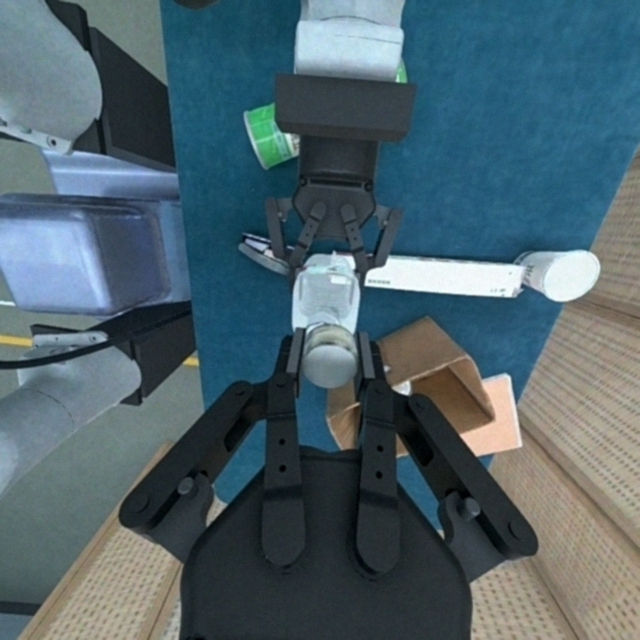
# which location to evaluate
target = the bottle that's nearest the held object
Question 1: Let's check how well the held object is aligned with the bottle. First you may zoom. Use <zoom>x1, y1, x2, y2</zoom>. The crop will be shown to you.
<zoom>260, 290, 370, 400</zoom>
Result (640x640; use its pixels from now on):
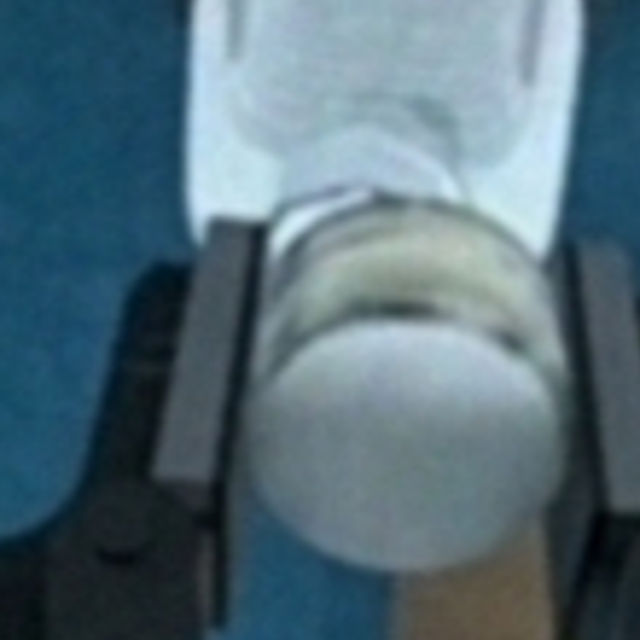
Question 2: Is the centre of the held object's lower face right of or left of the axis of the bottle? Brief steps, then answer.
Leading end at (405, 330), bottle at (354, 286)
Gap along the axis ≈ 10.2 mm
Pushed straight on, it lands at (405, 288)
Its miss has a component of 51.6 px right
Scale that way ≈ 8.81 px/mm
Offset = 51.6 / 8.81 = 5.9 mm
Final answer: right
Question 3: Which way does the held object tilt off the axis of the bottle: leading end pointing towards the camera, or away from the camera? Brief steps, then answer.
Leading end at (405, 330)
20 mm back along its center line: (407, 438)
If it were straight, that would be at (404, 429)
The difference has a component of 9.7 px away from the camera
At about 9.17 px/mm, that's 9.7 / 9.17 = 1.1 mm
Its rear end leans asin(1.1 / 20) = 3° that way, so its leading end points towards the camera
Final answer: towards
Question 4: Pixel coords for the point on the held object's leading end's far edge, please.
(398, 455)
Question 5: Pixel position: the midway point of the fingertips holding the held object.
(406, 331)
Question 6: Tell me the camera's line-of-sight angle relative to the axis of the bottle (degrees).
26
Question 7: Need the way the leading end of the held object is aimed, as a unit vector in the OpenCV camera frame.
[0.03, -0.42, 0.91]
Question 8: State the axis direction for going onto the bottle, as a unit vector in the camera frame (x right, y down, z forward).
[0.04, -0.37, 0.93]
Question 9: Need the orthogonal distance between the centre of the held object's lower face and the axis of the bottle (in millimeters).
5.9
